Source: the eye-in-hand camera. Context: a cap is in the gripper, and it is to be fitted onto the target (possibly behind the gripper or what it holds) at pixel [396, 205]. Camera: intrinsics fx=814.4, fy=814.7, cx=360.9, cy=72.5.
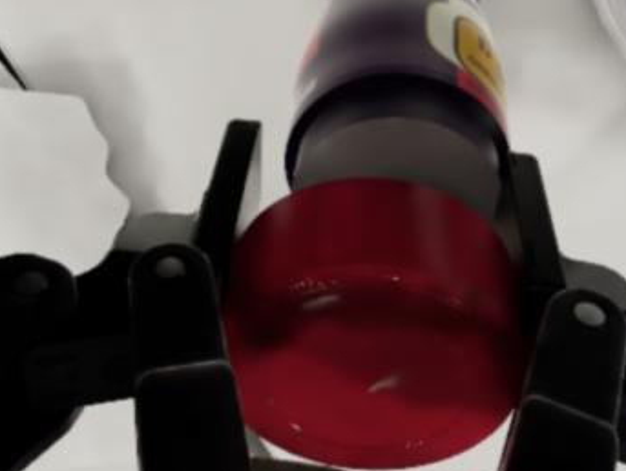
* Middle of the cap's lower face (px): [371, 285]
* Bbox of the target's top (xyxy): [292, 119, 501, 282]
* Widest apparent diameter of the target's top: 211 px
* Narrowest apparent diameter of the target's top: 163 px
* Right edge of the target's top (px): [503, 211]
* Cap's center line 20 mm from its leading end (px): [367, 380]
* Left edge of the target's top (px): [289, 200]
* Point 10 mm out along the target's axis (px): [395, 240]
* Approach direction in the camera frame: [0.06, -0.51, 0.86]
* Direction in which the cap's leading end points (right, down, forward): [0.05, -0.53, 0.84]
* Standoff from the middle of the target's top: 19.1 mm
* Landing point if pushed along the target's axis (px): [376, 214]
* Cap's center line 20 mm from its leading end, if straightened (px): [366, 377]

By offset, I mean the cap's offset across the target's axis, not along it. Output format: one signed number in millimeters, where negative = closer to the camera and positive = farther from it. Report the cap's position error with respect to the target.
2.6

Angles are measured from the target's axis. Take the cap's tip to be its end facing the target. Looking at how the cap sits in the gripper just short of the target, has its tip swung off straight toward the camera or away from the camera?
Its tip has swung 2° toward the camera.

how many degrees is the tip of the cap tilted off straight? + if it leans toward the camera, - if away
+2°

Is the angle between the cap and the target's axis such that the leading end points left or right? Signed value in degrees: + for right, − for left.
0
